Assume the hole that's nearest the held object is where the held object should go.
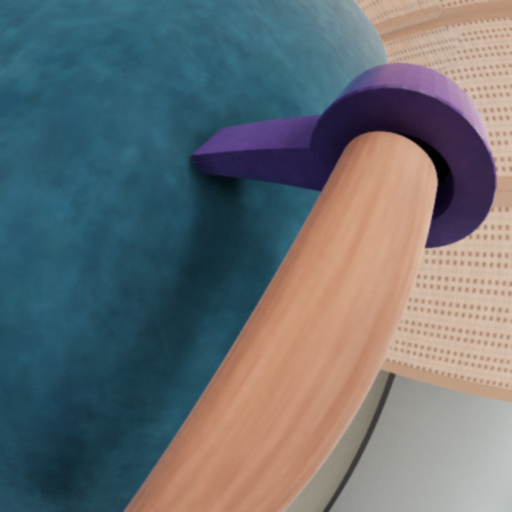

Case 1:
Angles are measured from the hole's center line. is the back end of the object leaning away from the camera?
yes

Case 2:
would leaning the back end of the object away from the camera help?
no

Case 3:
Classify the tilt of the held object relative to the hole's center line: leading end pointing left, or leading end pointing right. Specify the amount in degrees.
Right, 1°

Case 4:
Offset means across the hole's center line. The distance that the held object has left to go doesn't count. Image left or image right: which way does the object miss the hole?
Image left

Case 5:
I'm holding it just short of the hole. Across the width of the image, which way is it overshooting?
To the left.

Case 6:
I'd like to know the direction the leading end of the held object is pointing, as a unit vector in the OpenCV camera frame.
[0.51, -0.82, 0.26]

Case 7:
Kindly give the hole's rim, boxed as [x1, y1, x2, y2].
[346, 132, 454, 224]

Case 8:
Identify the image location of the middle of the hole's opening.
(398,183)

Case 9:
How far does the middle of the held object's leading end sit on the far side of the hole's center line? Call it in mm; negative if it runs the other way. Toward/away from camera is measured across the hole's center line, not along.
-5

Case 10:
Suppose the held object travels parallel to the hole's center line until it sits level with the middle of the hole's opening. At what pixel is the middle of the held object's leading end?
(391,166)

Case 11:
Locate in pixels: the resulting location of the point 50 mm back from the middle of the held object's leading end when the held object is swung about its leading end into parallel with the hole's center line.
(303,367)

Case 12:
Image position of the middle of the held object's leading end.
(390,168)

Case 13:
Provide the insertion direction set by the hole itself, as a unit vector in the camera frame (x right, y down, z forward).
[0.52, -0.78, 0.36]
